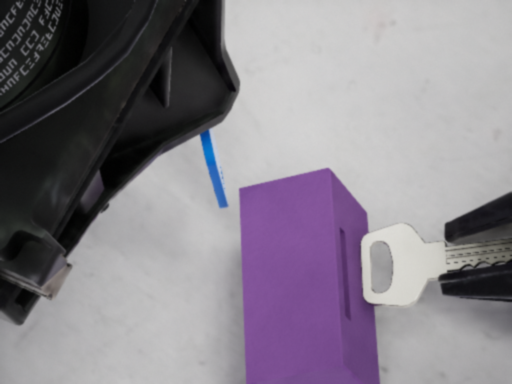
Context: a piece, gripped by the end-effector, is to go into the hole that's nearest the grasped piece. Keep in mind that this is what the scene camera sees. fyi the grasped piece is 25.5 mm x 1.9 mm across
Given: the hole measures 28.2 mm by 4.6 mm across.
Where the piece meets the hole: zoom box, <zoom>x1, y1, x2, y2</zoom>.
<zoom>232, 104, 512, 384</zoom>
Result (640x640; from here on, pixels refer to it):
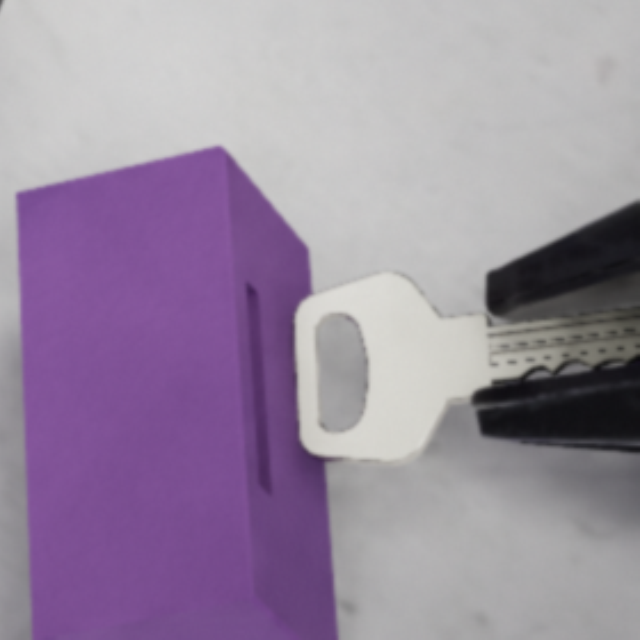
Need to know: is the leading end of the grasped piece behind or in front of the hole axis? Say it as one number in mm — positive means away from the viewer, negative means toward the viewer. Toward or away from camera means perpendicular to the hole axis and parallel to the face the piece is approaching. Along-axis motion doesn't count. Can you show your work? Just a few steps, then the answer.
Leading end at (296, 379), hole at (258, 388)
Gap along the axis ≈ 1.0 mm
Pushed straight in, it lands at (289, 381)
Its miss has a component of 31.7 px away from the viewer
Scale that way ≈ 2.3 px/mm
Offset = 31.7 / 2.3 = 13.8 mm
Final answer: 13.8
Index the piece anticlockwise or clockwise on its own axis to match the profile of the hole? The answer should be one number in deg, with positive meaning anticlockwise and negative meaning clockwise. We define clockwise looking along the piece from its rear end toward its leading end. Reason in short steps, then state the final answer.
Across its leading end, its midline runs from (293, 303) to (300, 456)
Matched to the hole, that would run from (296, 306) to (297, 453)
So it's rolled about 7° anticlockwise
Final answer: -7
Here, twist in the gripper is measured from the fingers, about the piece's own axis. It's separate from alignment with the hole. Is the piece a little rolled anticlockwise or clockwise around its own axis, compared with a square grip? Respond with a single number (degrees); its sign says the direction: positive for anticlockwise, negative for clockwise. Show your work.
Across its leading end, its midline runs from (293, 303) to (300, 456)
Square in the fingers, that would run from (289, 300) to (304, 459)
So it's rolled about 11° clockwise
Final answer: -11
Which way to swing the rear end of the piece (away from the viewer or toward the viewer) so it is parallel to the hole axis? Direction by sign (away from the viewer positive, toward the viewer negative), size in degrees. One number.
-1
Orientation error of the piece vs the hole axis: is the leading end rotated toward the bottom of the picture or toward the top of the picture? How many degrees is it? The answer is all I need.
5° up
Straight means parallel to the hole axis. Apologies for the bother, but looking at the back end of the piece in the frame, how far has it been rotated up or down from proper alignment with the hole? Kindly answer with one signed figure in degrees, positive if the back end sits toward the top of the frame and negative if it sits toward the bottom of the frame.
-5°
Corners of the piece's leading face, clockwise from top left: (291, 301), (295, 305), (302, 458), (298, 455)
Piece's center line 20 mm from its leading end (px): (449, 360)
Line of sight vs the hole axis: 73°
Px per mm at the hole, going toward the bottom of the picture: 8.1
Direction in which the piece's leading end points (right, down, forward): [-0.94, 0.13, 0.31]
